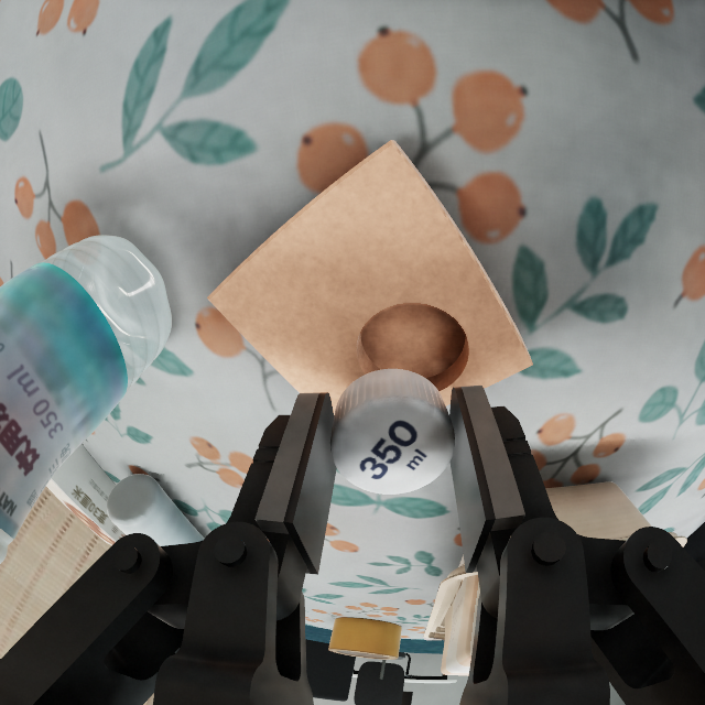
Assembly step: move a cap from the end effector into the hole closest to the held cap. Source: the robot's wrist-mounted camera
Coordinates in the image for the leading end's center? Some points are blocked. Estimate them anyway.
(390, 418)
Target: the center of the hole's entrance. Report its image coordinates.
(412, 354)
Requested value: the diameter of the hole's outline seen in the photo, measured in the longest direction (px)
113
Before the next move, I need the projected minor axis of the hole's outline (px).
93
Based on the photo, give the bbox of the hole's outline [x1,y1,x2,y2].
[356, 303, 469, 396]
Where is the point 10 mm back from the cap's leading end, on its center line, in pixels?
(392, 441)
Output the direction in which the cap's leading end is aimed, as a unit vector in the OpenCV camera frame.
[0.04, -0.38, 0.93]
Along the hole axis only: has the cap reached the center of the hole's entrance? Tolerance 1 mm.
no
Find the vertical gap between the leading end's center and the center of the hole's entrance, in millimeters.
15.9
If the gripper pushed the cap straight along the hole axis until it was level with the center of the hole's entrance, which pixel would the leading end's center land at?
(394, 381)
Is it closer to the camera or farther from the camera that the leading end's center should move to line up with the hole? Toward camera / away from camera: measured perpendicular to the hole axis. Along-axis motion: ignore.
closer
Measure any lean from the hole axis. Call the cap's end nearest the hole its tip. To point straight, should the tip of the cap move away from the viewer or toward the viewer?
toward
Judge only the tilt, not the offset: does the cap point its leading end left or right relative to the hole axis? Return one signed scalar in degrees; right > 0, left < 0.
-7
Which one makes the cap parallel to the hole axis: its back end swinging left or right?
left
